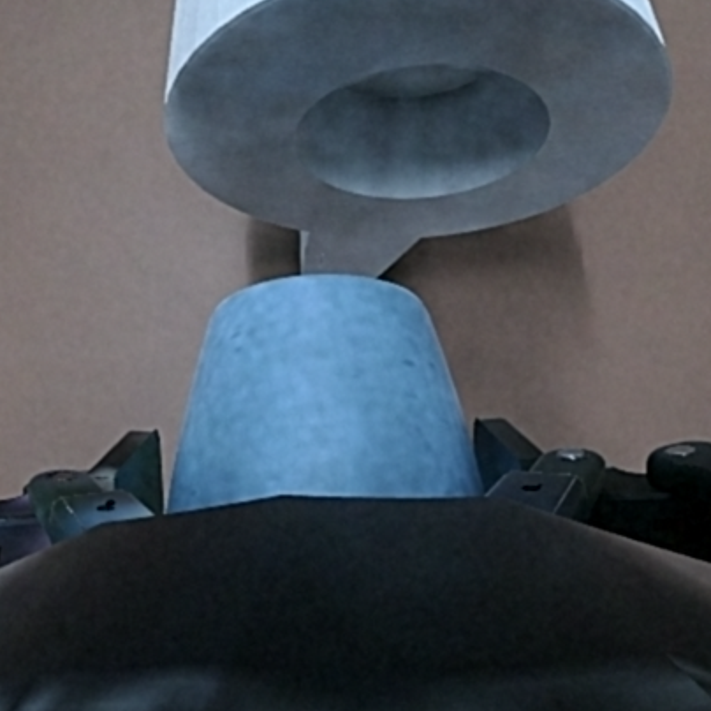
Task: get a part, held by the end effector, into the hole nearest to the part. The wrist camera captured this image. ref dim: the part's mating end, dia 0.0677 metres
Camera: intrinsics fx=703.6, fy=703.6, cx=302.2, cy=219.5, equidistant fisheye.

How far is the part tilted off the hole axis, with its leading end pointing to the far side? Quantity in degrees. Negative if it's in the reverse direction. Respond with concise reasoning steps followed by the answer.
If it were straight, the part would be seen about 74° from end-on
It's seen about 67° from end-on
Its back end leans 74 - 67 = 7° to the near side, so its leading end points to the far side
So: 7
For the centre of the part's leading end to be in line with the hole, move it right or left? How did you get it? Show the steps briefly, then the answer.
Leading end at (318, 319), hole at (423, 141)
Gap along the axis ≈ 49.3 mm
Pushed straight in, it lands at (314, 145)
Its miss has a component of 108.7 px left
Scale that way ≈ 3.66 px/mm
Offset = 108.7 / 3.66 = 29.7 mm
So: right
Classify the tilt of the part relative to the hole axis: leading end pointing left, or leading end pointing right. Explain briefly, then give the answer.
Leading end at (318, 319)
30 mm back along its center line: (323, 439)
If it were straight, that would be at (321, 441)
The difference has a component of 3.7 px right
At about 4.31 px/mm, that's 3.7 / 4.31 = 0.9 mm
Its back end leans asin(0.9 / 30) = 2° that way, so its leading end points left
So: left
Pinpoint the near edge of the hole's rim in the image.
(427, 64)
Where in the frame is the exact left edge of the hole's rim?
(294, 150)
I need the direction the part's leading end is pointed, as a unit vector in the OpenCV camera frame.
[-0.03, -0.85, 0.52]
